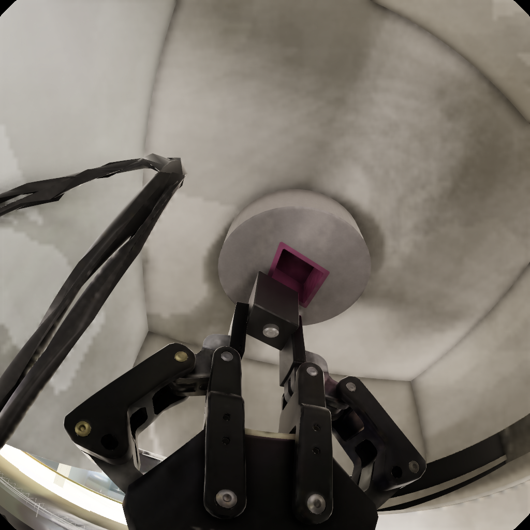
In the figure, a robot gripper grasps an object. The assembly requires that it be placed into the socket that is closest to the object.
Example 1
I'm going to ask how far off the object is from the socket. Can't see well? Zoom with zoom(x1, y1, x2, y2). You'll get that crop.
zoom(200, 200, 350, 350)
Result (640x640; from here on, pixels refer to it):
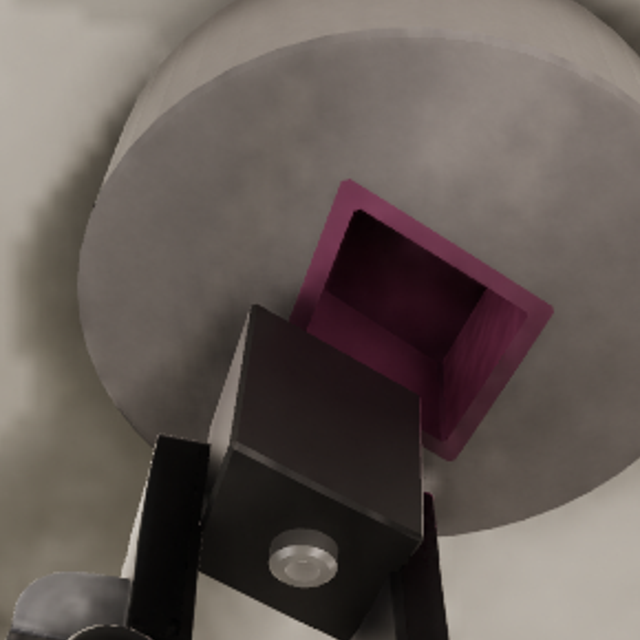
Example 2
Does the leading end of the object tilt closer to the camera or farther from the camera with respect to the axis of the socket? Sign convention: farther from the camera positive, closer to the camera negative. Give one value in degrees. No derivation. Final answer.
+1
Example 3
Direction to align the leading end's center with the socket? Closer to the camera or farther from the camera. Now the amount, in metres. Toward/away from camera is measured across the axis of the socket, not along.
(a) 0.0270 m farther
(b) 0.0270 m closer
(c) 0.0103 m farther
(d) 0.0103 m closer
d
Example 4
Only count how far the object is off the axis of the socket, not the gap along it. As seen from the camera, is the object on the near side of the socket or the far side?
far
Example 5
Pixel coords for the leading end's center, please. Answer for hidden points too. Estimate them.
[307, 411]
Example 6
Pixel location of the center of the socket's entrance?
[405, 336]
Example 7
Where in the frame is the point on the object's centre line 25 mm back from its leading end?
[295, 557]
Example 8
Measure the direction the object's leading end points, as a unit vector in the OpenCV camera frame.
[0.08, -0.60, 0.79]
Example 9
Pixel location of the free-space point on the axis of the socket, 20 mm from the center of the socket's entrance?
[407, 447]
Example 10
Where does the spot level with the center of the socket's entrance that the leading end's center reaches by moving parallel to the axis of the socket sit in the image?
[309, 390]
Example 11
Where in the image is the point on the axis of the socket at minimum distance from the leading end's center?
[405, 357]
